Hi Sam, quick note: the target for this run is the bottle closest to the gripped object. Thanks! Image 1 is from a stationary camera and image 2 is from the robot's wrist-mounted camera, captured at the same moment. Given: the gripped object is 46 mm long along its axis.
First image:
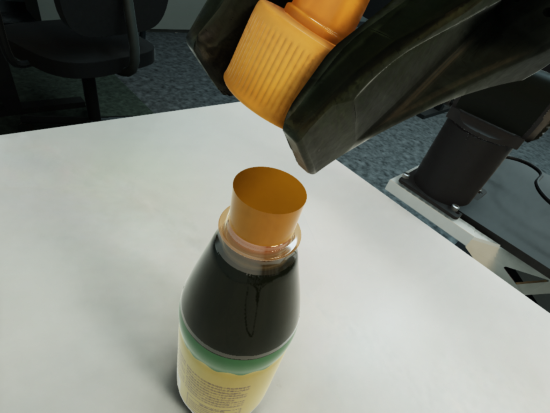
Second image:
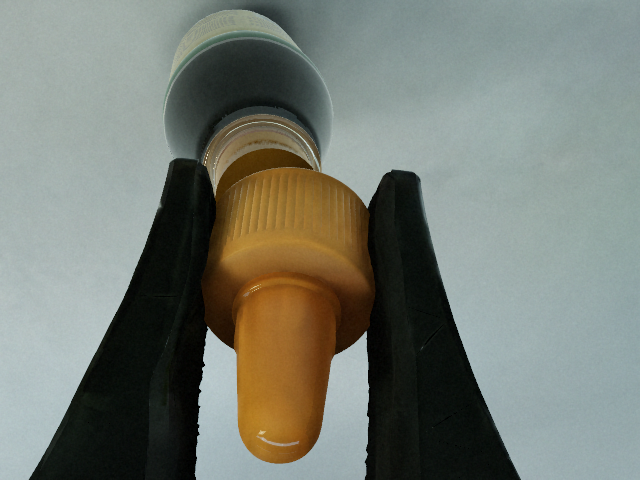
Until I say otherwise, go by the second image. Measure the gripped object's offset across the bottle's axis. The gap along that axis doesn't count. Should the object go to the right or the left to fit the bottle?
It should go to the left.
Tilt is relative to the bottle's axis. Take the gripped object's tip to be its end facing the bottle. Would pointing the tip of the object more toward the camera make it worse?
Yes
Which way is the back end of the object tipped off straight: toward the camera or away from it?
The back end is tipped away from the camera.
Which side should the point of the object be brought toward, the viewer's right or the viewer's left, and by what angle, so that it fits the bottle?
The viewer's left, 12°
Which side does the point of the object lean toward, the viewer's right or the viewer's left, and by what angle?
The viewer's right, 12°
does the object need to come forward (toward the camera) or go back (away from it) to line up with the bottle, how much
back, 4.6 mm
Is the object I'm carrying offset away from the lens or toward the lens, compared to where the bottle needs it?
It's offset toward the lens.
